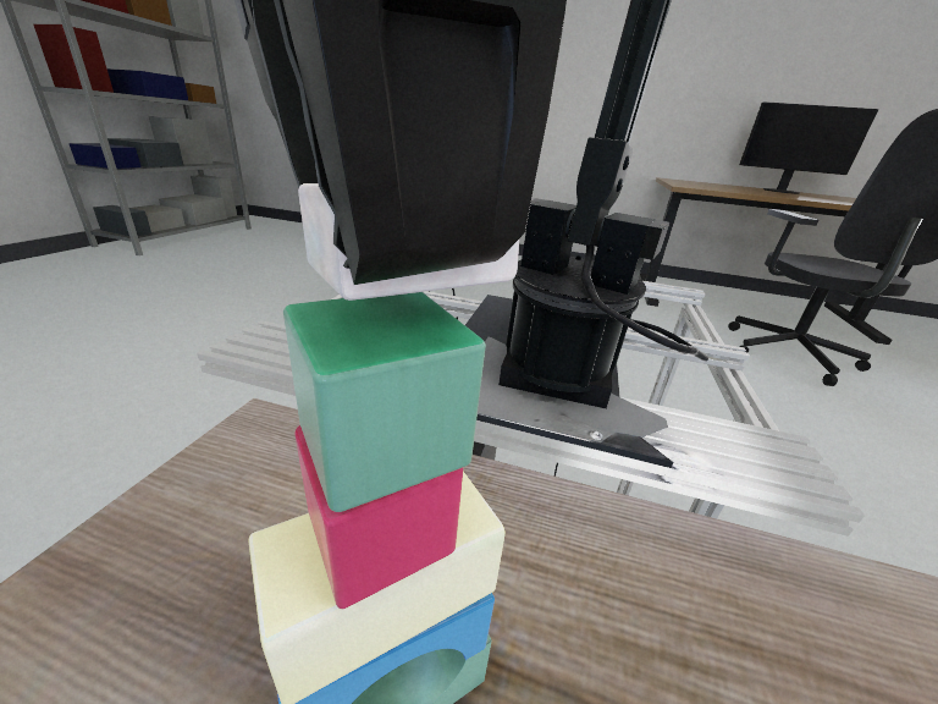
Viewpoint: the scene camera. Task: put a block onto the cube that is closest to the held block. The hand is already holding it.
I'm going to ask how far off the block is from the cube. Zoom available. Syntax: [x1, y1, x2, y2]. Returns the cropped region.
[280, 90, 730, 540]
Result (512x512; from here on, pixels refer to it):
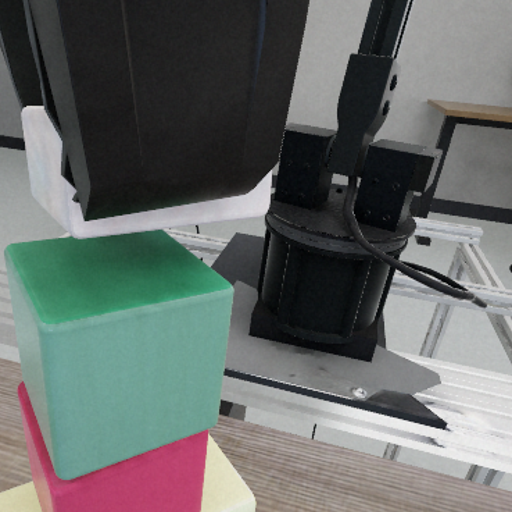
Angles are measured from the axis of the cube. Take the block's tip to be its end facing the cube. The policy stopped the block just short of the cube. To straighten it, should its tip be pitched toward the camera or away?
Its tip should be pitched away from the camera.
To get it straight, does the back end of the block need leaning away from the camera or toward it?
Toward the camera
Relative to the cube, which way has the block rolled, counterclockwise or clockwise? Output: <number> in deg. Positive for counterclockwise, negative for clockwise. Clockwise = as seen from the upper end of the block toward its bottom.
-1.2
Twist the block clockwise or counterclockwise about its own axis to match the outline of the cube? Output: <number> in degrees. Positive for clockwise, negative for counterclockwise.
-1.2
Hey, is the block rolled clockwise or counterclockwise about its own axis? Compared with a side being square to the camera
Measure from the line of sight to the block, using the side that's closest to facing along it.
counterclockwise
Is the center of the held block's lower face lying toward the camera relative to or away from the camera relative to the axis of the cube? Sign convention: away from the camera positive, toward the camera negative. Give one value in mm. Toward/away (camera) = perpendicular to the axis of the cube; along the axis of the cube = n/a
4.5
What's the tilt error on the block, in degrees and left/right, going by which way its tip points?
2.5° right
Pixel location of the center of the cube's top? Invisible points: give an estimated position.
[114, 263]
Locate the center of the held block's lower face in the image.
[144, 208]
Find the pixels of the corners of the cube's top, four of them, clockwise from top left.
[0, 242], [160, 223], [240, 286], [38, 328]
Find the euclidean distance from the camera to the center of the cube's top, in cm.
7.6 cm
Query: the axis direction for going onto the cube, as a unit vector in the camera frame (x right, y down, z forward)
[-0.08, 0.88, 0.48]
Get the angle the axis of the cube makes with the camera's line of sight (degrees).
65.4°
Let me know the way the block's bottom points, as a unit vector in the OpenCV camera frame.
[-0.02, 0.92, 0.39]
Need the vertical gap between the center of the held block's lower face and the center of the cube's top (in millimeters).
7.8 mm
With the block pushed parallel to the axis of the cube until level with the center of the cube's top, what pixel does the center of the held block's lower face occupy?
[143, 252]
